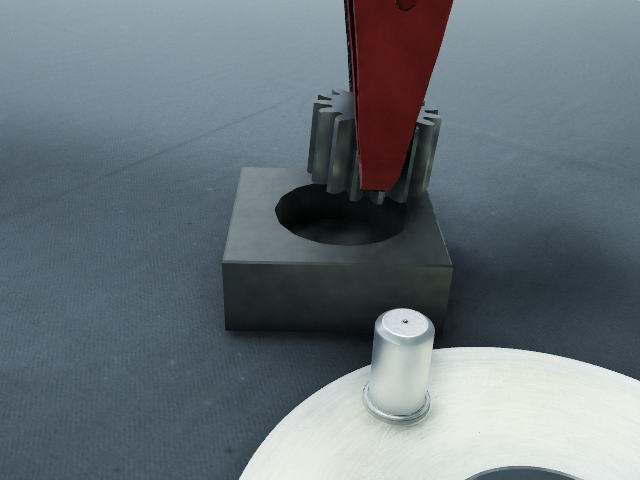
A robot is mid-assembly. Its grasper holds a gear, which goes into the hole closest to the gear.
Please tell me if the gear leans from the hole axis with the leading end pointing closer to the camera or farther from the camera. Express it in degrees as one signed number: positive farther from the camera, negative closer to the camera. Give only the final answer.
-1.1
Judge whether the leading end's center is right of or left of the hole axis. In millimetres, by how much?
right, 7.7 mm
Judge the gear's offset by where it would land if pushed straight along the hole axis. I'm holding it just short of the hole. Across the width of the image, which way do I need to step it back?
To the left.
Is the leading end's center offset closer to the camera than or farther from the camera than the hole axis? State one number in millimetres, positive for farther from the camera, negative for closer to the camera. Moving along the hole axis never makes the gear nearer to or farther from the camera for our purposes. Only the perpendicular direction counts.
15.6
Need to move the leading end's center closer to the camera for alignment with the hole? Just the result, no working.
yes
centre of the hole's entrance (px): (342, 210)
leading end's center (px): (367, 177)
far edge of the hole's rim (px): (345, 181)
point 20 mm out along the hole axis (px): (345, 155)
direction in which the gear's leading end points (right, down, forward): [-0.10, 0.86, 0.50]
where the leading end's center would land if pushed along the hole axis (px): (366, 191)
